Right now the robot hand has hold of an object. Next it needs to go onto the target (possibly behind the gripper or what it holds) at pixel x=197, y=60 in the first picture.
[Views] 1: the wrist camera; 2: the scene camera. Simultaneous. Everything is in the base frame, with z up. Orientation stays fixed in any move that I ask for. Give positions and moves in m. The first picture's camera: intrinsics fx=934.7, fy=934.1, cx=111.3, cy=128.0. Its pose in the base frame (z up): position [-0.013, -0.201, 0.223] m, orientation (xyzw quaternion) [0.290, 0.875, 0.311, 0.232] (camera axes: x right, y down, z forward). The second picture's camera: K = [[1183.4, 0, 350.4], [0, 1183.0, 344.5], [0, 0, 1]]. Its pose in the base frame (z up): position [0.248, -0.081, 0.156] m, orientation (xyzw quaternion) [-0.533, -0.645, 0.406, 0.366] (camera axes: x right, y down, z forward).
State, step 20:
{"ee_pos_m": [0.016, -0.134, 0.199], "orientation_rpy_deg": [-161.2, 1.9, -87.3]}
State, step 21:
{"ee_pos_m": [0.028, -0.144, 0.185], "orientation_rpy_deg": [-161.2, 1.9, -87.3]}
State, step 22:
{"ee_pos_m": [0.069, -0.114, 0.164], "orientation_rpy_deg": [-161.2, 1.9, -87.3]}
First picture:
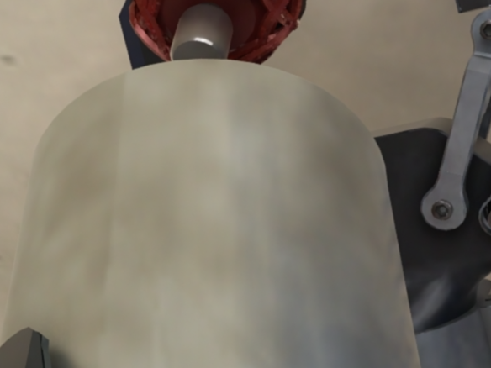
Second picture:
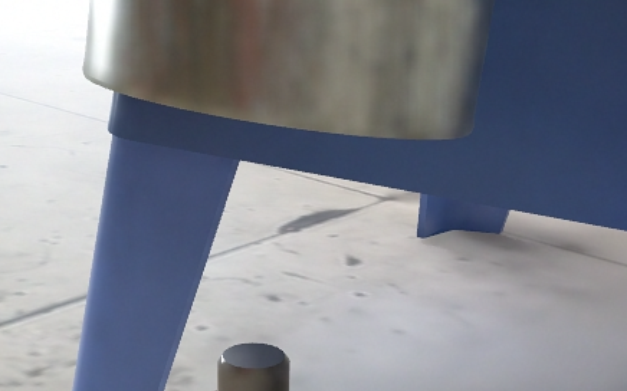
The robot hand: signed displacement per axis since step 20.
[0.053, 0.020, -0.035]
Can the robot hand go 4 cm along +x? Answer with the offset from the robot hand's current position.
[0.040, 0.000, 0.000]
